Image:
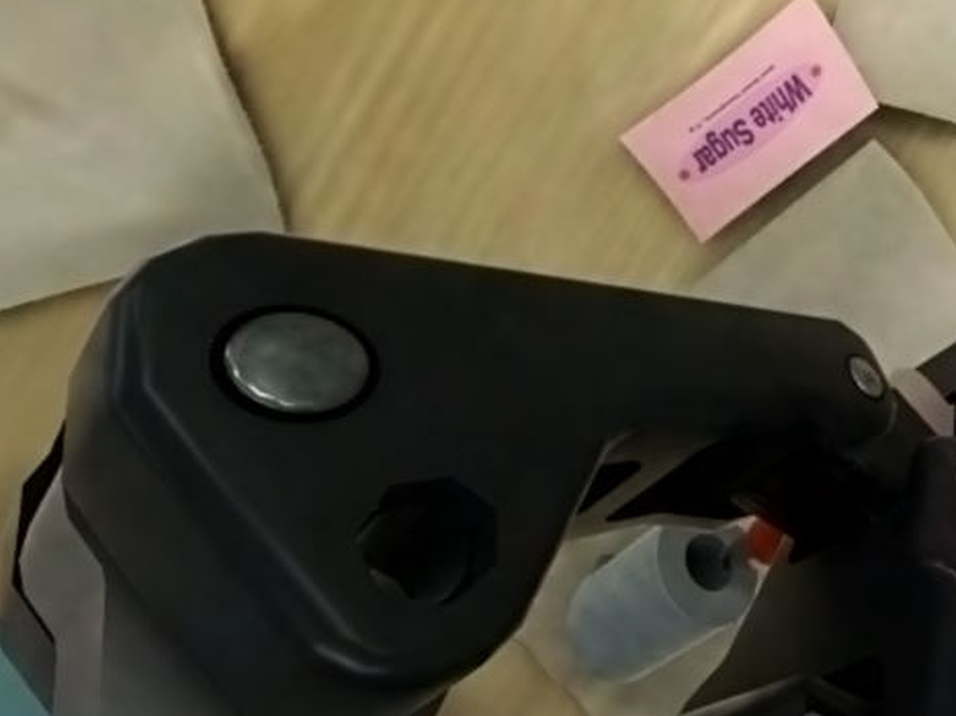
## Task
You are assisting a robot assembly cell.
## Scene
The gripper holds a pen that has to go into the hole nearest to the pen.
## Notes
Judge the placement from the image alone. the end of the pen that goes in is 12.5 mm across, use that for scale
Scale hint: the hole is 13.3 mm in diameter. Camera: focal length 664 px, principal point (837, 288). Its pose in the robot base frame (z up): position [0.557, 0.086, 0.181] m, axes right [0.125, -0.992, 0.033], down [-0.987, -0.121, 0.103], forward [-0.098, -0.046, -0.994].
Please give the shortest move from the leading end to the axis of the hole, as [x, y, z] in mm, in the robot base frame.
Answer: [1.5, 1.3, -0.7]
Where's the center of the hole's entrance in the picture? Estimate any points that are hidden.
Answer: (709, 561)
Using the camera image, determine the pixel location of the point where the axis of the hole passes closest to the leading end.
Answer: (720, 554)
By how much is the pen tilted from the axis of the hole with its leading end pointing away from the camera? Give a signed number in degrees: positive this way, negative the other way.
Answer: 3
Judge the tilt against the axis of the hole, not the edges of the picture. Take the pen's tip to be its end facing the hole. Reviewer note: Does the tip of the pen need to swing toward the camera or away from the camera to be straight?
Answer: The tip needs to swing 3° toward the camera.
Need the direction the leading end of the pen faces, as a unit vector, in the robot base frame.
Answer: [-0.64, 0.59, -0.49]
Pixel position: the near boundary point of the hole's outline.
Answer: (689, 574)
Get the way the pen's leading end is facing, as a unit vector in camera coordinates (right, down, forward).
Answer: [-0.68, 0.51, 0.52]
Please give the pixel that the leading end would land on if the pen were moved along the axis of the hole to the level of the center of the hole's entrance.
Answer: (714, 569)
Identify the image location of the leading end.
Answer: (725, 562)
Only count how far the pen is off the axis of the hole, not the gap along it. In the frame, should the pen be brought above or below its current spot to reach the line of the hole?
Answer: Above
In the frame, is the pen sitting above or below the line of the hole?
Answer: Below
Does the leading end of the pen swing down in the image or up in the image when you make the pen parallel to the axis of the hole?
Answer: Down
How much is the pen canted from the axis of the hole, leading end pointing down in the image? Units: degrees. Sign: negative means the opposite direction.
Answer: -4
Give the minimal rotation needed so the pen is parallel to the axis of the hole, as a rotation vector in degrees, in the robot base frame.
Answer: [2, 4, 3]
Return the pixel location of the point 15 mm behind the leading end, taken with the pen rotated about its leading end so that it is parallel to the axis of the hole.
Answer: (766, 535)
